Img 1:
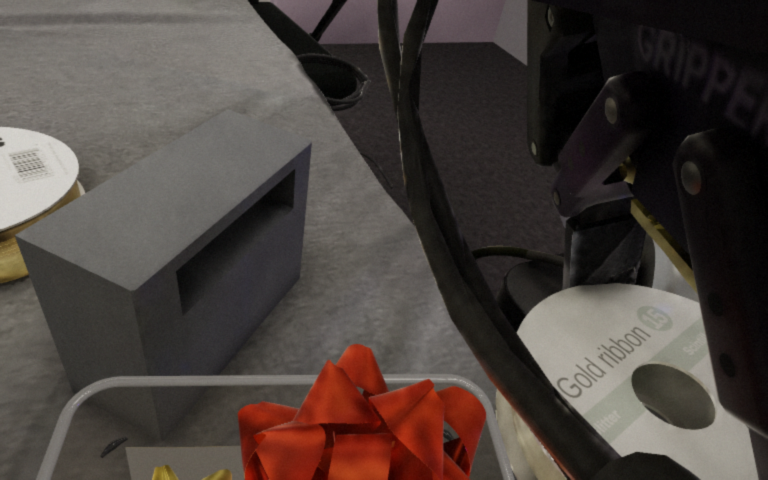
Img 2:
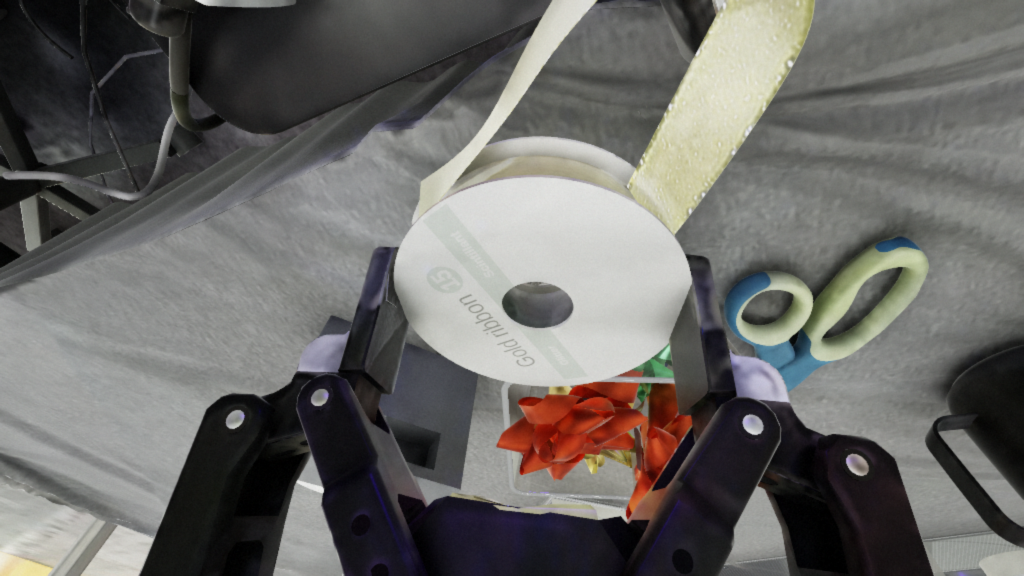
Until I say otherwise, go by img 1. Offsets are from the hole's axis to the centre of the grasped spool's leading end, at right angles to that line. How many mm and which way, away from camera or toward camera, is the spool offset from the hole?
25 mm toward the camera.
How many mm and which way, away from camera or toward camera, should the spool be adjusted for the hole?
25 mm away from the camera.
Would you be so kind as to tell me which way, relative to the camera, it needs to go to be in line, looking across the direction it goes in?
Away from the camera
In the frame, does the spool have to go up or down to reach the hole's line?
It has to go up in the frame.
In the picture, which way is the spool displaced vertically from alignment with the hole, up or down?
Down
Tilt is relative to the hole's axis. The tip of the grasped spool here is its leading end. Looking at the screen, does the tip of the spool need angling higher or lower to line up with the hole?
Higher
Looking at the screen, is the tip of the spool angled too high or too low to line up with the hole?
Too low
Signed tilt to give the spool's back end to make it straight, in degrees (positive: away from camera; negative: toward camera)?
-3.5°
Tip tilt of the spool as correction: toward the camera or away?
As correction, the tip should be tilted 3.5° away from the camera.
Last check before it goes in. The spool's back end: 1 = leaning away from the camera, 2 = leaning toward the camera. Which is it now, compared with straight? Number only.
1
